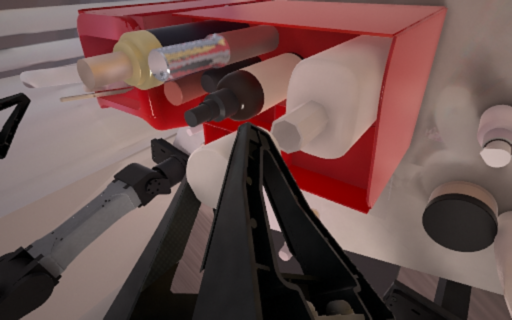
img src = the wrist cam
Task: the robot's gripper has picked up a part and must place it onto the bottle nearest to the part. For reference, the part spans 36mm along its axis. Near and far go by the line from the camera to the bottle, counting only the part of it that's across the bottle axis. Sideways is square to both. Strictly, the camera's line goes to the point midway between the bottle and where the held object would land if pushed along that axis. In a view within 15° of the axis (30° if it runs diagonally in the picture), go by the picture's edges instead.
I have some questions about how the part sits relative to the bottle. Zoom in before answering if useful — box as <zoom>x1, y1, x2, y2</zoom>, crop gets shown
<zoom>150, 60, 350, 260</zoom>
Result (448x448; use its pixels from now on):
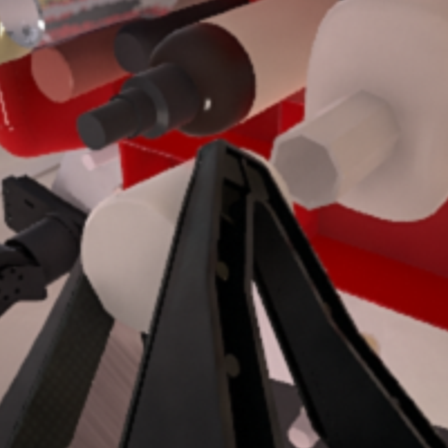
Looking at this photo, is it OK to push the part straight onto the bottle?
Not yet. Swing the part's rear end 2° toward the bottom of the picture and 13° to the far side, pivoting on its leading end. Move the part 0.0020 m toward the bottom of the picture and 0.0018 m to the far side. Then push it straight on.
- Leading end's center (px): (236, 208)
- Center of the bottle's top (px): (304, 169)
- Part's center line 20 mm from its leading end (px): (186, 238)
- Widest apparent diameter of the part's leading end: 124 px
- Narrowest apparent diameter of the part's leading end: 105 px
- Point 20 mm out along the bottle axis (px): (258, 203)
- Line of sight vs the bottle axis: 39°
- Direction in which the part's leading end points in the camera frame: [0.45, -0.30, 0.84]
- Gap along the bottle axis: 0.0281 m
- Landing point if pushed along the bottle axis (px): (304, 159)
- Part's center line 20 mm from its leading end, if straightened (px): (175, 251)
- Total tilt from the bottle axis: 13°
